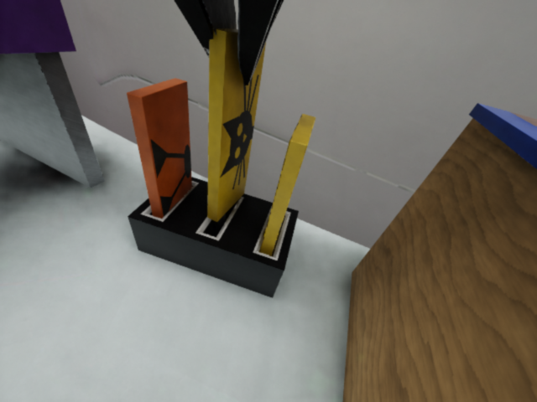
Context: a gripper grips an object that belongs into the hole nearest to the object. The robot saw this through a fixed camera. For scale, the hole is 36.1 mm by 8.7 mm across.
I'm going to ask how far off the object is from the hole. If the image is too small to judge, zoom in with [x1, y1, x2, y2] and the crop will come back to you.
[90, 10, 330, 250]
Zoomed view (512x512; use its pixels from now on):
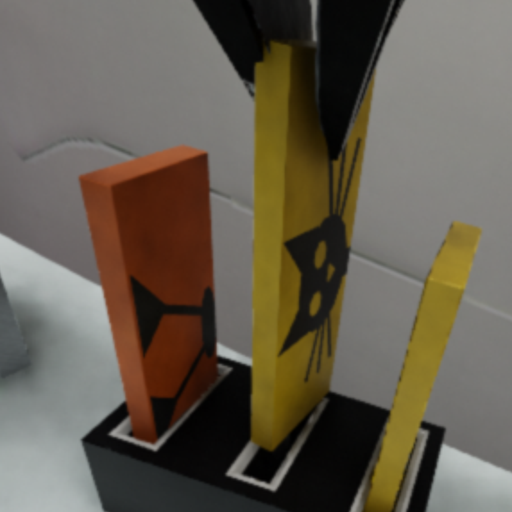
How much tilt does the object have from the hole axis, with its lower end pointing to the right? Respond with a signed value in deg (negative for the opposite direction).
0
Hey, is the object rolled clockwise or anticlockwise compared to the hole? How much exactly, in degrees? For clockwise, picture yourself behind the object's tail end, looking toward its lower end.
9° clockwise
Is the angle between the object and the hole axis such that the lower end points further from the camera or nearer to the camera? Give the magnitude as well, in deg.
1° nearer
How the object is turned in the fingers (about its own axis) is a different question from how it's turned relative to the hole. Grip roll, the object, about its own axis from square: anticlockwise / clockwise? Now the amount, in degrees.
13° clockwise
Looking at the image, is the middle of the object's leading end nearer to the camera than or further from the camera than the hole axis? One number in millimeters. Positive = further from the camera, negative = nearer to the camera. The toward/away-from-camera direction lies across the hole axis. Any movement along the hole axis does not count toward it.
7.6
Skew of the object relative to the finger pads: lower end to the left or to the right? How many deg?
0°
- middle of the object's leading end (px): [293, 414]
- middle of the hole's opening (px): [283, 432]
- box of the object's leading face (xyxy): [250, 383, 330, 452]
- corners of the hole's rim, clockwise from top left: [291, 391], [321, 400], [272, 484], [235, 472]
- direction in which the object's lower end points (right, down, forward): [-0.18, 0.76, 0.63]
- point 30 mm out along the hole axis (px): [289, 349]
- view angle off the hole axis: 45°
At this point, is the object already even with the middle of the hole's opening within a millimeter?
yes
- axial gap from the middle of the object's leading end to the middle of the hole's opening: 0.6 mm
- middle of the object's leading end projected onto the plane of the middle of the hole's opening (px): [293, 416]
